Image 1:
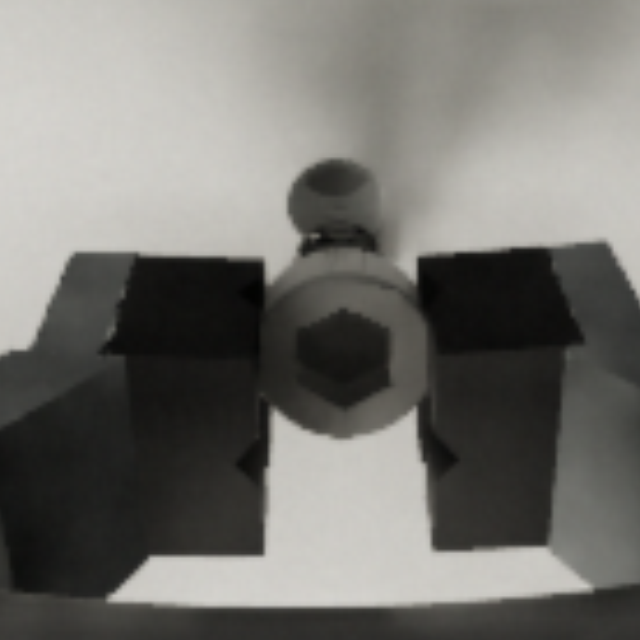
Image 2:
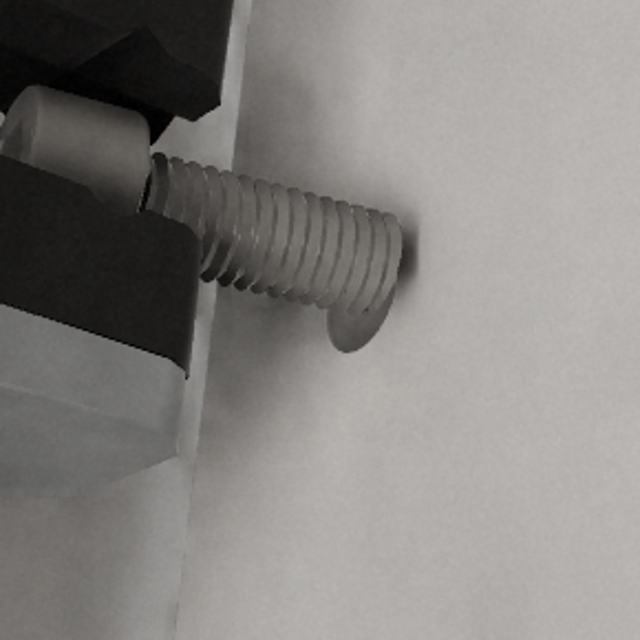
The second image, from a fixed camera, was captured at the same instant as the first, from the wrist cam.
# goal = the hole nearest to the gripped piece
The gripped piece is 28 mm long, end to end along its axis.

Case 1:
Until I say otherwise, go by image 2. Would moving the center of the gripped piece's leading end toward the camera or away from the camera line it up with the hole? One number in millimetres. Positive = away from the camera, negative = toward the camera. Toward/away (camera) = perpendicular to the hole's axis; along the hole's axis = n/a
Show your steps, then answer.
Image 2: leading end at (377, 265), hole at (360, 295)
Image 1: leading end at (338, 262), hole at (336, 204)
Let g be the gap along the axis, d the offset away from image 2's camera, and s the offset downward in image 2
s ≈ -2.5 mm
In image 2 it looks -0.4 mm out along the axis: 0.86 g + 0.51 d = -0.4
In image 1 it looks 5.5 mm out along the axis: 0.37 g - 0.81 d - 0.46 s = 5.5
Solving: g = 2.1 mm, d = -4.4 mm
Answer: 4.4

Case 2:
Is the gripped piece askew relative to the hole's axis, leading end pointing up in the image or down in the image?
Up

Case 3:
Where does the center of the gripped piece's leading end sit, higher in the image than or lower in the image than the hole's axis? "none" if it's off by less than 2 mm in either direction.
Higher

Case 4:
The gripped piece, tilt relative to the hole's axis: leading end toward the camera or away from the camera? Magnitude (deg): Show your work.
If it were straight, the gripped piece would be seen about 59° from end-on
It's seen about 68° from end-on
Its tail end leans 68 - 59 = 9° away from the camera, so its leading end points toward the camera
Answer: Toward, 9°
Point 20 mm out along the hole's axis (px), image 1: (339, 297)
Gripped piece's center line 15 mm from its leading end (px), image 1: (341, 307)
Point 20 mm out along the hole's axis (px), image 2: (131, 219)
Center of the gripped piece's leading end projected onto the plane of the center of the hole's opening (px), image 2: (400, 273)
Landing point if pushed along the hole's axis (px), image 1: (338, 253)
